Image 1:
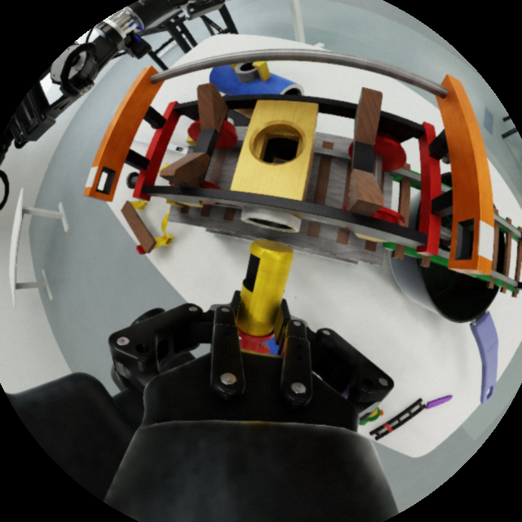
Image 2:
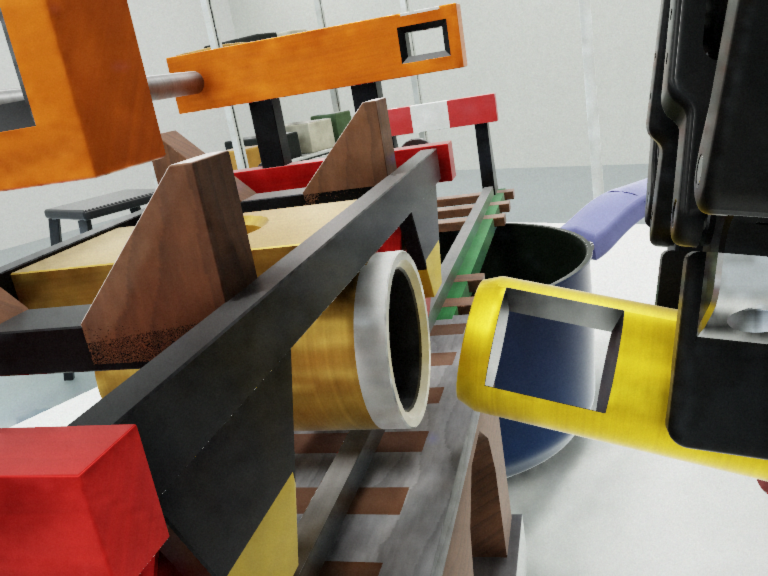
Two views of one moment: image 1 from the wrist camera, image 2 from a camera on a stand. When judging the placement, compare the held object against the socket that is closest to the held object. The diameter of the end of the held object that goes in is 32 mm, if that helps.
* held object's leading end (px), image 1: (273, 245)
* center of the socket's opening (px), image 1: (269, 224)
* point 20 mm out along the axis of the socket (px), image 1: (263, 253)
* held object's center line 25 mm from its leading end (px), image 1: (265, 277)
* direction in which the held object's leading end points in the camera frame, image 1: [0.21, -0.92, -0.32]
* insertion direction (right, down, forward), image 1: [0.21, -0.97, -0.07]
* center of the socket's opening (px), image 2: (409, 337)
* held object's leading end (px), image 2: (470, 339)
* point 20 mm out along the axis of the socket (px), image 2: (496, 333)
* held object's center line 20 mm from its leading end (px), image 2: (556, 357)
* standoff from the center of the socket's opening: 13 mm
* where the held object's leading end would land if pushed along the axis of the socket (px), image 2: (415, 341)
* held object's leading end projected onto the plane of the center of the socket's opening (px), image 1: (277, 226)
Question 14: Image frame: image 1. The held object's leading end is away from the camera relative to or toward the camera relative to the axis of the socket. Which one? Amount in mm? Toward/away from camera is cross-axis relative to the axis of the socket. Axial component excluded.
2 mm away
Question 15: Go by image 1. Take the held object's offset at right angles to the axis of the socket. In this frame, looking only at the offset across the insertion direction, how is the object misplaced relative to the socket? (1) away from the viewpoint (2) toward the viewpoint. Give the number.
1
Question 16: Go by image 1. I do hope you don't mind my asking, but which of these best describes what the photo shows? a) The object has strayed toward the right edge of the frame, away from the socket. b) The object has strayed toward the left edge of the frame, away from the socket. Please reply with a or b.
a
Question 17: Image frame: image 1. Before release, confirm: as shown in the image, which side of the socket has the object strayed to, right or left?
Right
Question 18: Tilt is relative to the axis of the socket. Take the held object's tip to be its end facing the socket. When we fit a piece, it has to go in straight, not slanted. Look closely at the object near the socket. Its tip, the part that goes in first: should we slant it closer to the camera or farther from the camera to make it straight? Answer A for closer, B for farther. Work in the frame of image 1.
B
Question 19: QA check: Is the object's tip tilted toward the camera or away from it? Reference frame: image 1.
The tip is tilted 14.9° toward the camera.
